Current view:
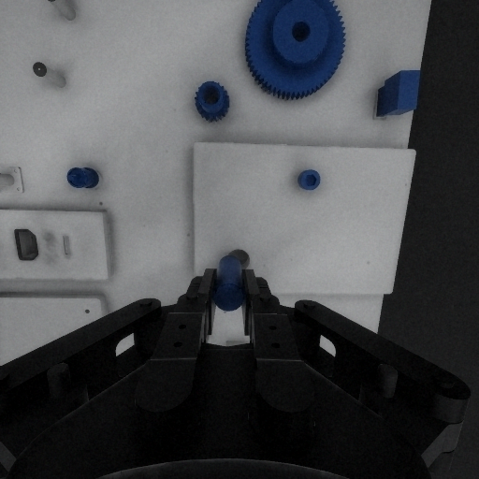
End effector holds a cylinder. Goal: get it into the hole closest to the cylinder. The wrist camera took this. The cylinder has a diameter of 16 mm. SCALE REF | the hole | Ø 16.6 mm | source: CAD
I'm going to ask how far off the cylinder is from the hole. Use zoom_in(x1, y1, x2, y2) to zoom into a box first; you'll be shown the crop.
zoom_in(180, 200, 280, 300)
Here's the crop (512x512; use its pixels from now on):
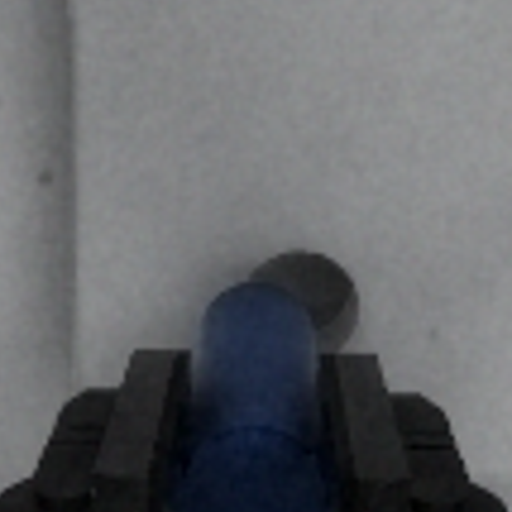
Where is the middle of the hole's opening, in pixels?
(299, 308)
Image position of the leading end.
(256, 335)
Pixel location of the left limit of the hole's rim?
(239, 312)
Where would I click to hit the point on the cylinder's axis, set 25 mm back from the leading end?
(254, 404)
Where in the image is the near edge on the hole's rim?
(296, 251)
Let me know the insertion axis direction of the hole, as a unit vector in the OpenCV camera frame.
[-0.04, -0.22, 0.97]
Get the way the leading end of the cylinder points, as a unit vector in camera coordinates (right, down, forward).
[-0.03, -0.24, 0.97]
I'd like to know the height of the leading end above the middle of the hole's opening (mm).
3.1
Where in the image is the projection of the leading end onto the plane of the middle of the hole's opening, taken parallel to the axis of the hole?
(256, 328)
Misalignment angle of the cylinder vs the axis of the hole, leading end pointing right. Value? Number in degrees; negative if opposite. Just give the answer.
+0.6
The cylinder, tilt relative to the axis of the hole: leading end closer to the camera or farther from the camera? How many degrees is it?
1.0° closer
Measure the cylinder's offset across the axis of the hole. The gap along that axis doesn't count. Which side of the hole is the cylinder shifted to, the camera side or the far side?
The far side, 2.5 mm.
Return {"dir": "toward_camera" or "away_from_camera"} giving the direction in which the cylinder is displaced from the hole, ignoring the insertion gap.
{"dir": "away_from_camera"}
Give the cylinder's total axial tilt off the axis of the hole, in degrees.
1.1
